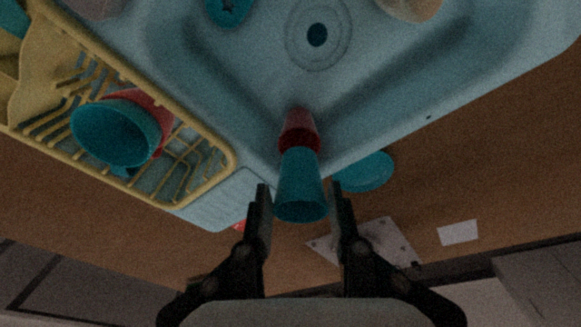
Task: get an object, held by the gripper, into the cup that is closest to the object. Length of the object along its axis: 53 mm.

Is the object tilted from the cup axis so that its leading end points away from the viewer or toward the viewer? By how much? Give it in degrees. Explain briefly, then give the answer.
If it were straight, the object would be seen about 39° from end-on
It's seen about 50° from end-on
Its rear end leans 50 - 39 = 11° away from the viewer, so its leading end points toward the viewer
=> Toward, 11°
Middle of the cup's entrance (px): (299, 146)
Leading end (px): (299, 157)
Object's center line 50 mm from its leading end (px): (300, 208)
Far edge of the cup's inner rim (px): (299, 161)
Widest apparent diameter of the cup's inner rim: 41 px
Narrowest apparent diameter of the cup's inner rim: 33 px
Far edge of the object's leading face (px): (299, 168)
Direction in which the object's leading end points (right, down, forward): [0.01, -0.78, 0.62]
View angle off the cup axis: 36°
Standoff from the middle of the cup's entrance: 14.6 mm
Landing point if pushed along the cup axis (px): (299, 148)
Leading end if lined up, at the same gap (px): (299, 155)
